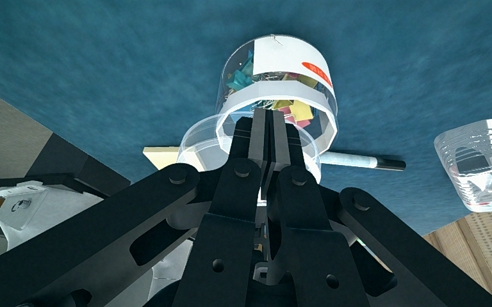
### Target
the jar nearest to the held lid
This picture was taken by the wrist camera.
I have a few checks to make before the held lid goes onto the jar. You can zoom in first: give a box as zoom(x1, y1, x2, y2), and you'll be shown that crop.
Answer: zoom(100, 0, 390, 290)
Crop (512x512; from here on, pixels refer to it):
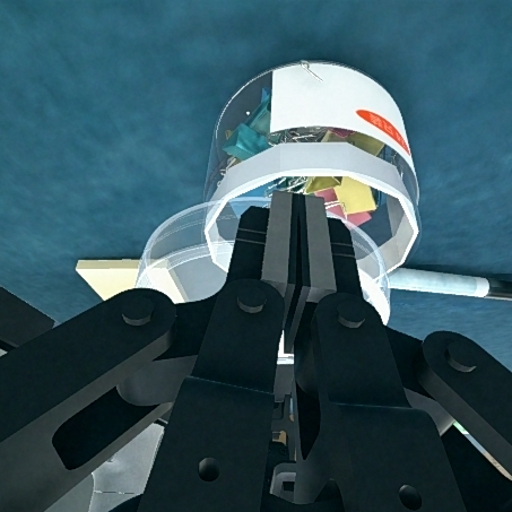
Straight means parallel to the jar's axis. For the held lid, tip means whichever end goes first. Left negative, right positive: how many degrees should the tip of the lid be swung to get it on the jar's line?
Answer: -2°
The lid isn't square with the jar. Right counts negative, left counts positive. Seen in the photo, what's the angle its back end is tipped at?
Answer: 2°
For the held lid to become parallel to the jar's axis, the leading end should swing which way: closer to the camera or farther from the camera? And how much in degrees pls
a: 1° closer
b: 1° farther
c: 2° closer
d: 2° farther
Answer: c
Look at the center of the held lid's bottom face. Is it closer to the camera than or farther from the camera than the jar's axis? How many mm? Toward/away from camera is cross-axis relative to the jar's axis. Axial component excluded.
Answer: 1 mm farther
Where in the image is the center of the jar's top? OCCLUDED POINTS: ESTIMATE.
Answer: (307, 247)
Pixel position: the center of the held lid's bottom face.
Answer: (263, 280)
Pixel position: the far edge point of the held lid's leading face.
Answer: (267, 331)
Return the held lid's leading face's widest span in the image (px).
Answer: 242
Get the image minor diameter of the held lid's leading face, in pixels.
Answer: 135
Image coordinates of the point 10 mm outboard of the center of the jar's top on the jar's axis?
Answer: (307, 266)
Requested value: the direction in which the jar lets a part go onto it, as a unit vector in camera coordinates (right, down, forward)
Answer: [0.05, -0.85, 0.53]
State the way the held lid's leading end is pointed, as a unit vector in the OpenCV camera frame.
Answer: [0.08, -0.83, 0.56]
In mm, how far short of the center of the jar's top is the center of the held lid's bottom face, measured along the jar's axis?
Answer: 17 mm
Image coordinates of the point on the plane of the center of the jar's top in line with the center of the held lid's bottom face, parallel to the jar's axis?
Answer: (264, 248)
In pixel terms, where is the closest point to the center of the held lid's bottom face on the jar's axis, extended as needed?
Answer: (308, 279)
